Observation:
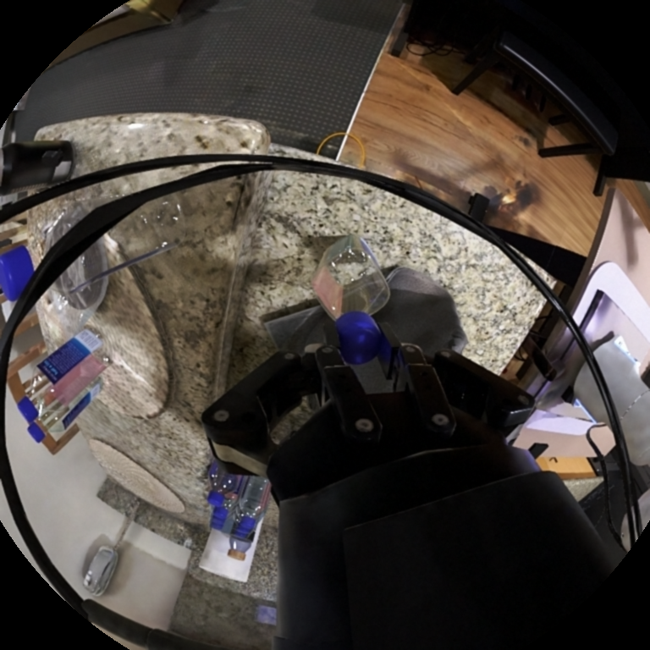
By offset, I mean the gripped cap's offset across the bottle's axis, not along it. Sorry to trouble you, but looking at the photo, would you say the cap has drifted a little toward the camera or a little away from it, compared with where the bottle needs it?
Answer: away

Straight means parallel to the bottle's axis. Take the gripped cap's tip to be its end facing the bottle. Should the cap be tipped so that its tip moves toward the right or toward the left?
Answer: Its tip should move toward the right.

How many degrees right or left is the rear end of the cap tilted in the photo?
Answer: 9° right.

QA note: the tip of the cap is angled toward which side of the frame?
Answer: Left

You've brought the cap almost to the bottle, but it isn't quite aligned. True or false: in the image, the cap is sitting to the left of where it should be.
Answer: False

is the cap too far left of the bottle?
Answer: no
